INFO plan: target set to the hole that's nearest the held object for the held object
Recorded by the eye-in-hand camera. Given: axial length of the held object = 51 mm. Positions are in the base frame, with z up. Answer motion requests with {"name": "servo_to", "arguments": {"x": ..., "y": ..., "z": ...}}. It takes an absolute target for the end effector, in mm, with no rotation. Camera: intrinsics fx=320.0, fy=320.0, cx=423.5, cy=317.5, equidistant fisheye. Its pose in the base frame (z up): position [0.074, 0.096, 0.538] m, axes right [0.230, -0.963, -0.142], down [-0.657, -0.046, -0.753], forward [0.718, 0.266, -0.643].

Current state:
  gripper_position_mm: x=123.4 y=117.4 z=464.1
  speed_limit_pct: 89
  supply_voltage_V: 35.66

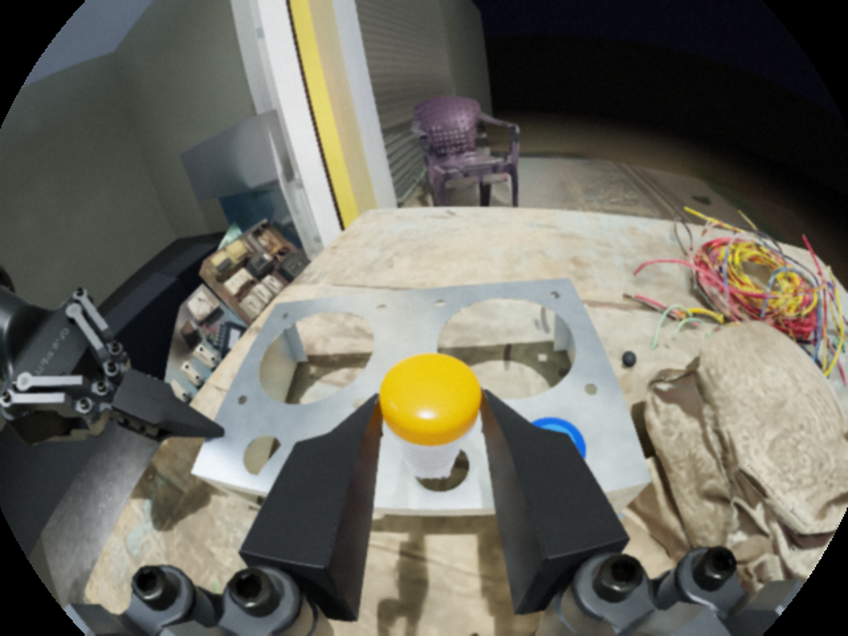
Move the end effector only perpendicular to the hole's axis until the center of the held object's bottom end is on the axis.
{"name": "servo_to", "arguments": {"x": 125.3, "y": 113.8, "z": 464.1}}
